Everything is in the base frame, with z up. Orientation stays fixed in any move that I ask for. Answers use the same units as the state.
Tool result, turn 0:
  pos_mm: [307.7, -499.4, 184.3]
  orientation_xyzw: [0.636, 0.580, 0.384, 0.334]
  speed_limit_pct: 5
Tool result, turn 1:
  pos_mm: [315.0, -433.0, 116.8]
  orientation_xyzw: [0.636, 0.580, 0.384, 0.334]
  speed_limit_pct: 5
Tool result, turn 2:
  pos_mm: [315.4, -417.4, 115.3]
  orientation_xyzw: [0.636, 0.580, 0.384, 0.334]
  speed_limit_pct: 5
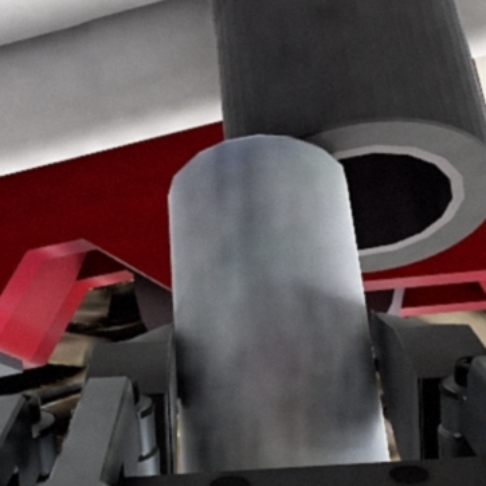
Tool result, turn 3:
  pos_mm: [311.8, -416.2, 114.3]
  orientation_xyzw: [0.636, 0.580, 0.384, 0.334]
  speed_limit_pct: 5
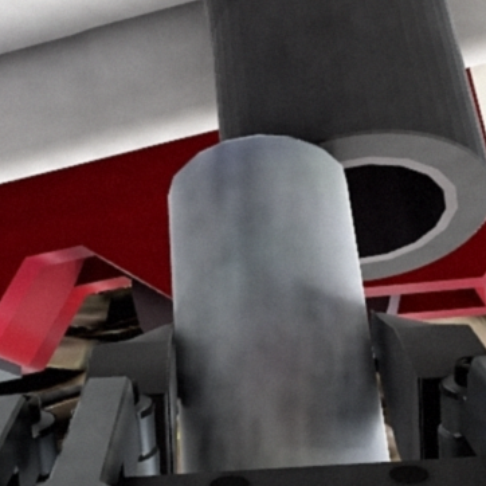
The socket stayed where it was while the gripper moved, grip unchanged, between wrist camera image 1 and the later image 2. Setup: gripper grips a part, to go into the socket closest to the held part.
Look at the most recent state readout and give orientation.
[0.636, 0.580, 0.384, 0.334]
